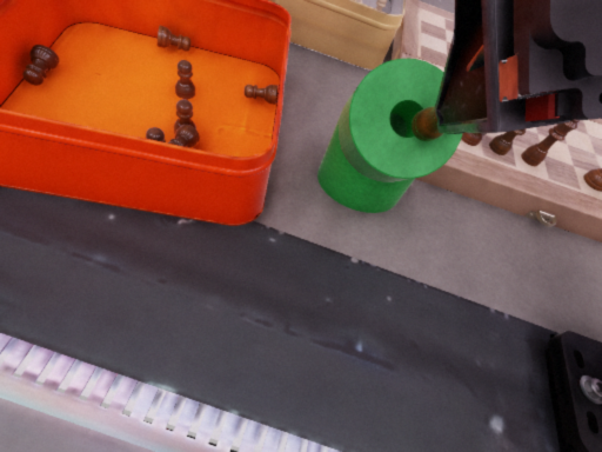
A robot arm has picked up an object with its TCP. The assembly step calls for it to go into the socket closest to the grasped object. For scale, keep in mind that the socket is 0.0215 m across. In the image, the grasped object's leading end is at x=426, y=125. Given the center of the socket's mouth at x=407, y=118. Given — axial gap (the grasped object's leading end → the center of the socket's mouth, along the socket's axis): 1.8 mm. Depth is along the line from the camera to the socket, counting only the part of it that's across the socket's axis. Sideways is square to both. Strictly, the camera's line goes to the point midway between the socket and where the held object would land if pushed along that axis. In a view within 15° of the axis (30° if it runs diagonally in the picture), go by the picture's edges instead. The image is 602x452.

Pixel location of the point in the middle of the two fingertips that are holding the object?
x=459, y=96

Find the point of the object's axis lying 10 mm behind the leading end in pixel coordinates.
x=433, y=122

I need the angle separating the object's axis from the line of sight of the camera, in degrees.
26°

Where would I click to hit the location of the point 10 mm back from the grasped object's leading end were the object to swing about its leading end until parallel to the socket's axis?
x=433, y=122

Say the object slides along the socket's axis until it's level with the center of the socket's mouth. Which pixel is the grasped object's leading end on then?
x=424, y=126

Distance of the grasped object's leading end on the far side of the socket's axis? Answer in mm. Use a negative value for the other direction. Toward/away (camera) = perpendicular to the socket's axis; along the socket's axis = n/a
6.9

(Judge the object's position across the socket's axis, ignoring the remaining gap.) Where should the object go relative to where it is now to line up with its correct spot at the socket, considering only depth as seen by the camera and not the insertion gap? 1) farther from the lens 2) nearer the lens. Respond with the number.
2

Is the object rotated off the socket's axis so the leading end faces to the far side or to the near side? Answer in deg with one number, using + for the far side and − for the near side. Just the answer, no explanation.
0

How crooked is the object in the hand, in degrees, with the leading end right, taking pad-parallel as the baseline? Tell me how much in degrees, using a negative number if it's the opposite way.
0
